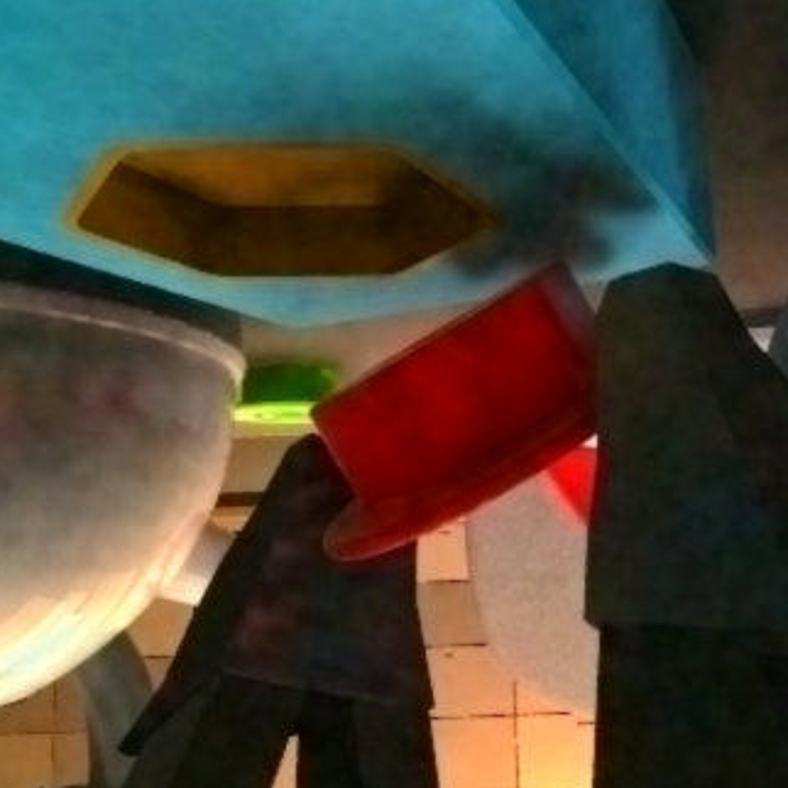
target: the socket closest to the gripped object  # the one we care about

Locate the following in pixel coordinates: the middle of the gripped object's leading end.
(436, 331)
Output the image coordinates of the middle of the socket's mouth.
(288, 225)
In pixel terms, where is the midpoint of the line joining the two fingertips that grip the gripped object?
(494, 356)
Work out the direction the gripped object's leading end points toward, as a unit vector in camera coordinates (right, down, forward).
[-0.51, -0.86, -0.09]
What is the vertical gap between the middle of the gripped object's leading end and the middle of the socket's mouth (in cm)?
0.8 cm
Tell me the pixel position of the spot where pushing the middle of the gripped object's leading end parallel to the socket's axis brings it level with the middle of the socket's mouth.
(434, 250)
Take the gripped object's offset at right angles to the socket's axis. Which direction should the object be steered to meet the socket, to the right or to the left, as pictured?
It should be steered to the left.
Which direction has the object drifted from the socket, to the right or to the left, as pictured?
It has drifted to the right.
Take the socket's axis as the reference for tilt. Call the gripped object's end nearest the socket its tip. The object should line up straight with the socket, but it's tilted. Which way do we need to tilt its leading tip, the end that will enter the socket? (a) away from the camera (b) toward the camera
a
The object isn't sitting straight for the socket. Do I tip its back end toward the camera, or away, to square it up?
Toward
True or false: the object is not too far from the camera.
False
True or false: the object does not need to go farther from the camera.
True
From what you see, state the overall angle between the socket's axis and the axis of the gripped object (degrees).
33°
